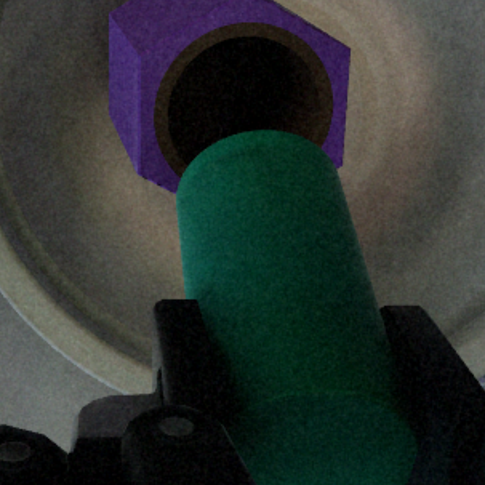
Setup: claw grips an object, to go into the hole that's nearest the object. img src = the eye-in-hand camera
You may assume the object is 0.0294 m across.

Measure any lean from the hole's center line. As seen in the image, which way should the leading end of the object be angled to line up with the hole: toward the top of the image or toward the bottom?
bottom

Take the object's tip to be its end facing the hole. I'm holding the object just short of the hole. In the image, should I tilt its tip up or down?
Down

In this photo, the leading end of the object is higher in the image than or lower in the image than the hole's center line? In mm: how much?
Lower, 9.8 mm

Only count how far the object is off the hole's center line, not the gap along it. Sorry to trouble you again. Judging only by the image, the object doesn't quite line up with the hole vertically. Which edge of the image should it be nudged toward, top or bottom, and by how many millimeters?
Top, 9.8 mm

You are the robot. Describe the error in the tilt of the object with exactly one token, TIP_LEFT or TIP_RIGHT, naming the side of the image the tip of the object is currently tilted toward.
TIP_RIGHT

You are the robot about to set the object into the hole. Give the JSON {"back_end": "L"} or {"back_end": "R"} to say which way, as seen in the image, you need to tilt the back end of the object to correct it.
{"back_end": "R"}

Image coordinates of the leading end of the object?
[257, 195]

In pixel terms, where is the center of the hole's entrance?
[244, 112]

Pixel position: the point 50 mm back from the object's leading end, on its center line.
[301, 412]

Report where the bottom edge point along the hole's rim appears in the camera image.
[240, 186]

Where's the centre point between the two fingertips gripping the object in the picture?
[282, 359]

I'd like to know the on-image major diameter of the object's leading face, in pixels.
165 px

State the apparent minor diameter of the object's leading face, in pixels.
127 px

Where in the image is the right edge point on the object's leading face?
[338, 197]

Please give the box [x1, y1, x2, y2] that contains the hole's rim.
[167, 36, 319, 185]

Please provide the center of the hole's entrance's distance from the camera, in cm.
21.4 cm

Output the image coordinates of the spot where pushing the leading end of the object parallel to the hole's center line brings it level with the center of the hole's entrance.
[231, 160]

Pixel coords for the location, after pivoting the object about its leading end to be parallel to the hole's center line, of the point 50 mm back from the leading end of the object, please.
[352, 320]
